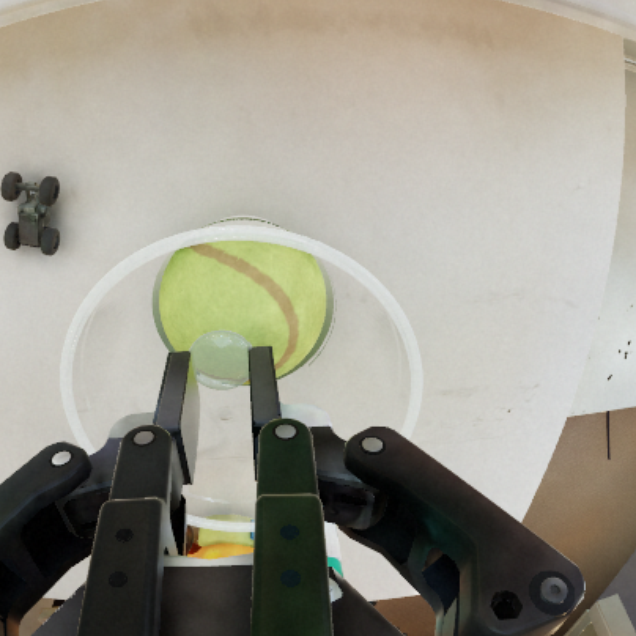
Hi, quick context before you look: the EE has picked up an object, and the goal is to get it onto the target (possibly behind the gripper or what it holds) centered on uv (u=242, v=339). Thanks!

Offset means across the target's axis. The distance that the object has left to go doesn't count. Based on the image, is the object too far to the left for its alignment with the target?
Yes
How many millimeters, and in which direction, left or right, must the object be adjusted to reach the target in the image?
6.1 mm, right
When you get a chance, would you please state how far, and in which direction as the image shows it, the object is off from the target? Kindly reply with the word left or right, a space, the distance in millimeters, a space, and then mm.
left 6.1 mm
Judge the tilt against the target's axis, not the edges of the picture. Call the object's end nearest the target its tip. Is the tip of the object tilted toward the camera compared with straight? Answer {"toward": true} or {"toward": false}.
{"toward": true}
